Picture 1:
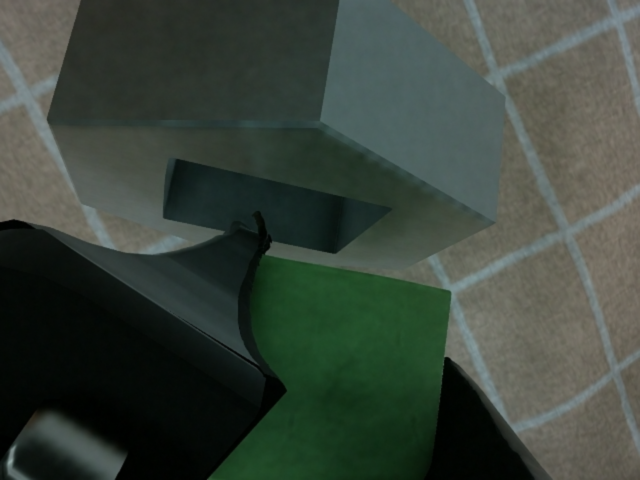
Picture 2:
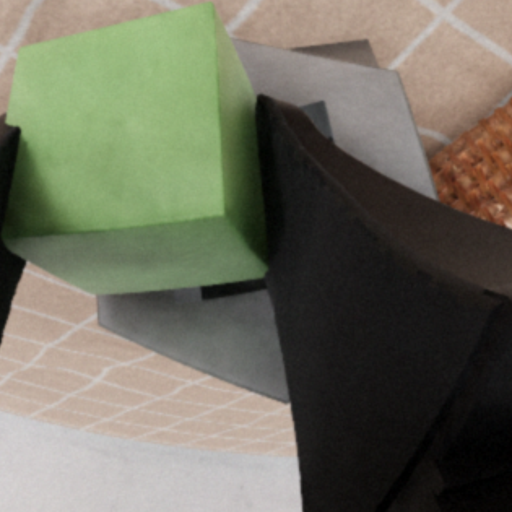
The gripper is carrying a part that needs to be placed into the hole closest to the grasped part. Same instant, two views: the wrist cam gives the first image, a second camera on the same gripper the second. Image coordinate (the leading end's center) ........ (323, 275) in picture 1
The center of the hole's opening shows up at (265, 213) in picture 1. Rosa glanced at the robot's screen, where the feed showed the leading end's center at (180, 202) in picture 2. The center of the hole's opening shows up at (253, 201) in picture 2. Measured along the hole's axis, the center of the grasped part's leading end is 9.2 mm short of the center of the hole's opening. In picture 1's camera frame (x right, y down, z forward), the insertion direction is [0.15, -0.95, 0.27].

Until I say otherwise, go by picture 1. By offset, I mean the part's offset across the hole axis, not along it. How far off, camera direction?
1.9 mm too far from the camera.

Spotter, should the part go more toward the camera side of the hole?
Yes

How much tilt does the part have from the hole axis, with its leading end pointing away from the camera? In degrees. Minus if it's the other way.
-5

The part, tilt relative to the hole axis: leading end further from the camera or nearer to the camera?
Nearer

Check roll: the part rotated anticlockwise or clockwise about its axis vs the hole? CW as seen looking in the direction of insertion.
Clockwise
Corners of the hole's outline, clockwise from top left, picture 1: (165, 156), (394, 208), (335, 254), (162, 218)
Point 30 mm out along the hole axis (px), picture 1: (235, 381)
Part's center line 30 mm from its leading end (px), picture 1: (297, 446)
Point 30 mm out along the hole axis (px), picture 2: (214, 148)
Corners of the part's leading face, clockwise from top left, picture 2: (100, 139), (262, 108), (280, 277), (93, 296)
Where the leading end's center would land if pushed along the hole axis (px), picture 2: (194, 215)
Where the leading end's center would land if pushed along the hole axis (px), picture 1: (330, 227)
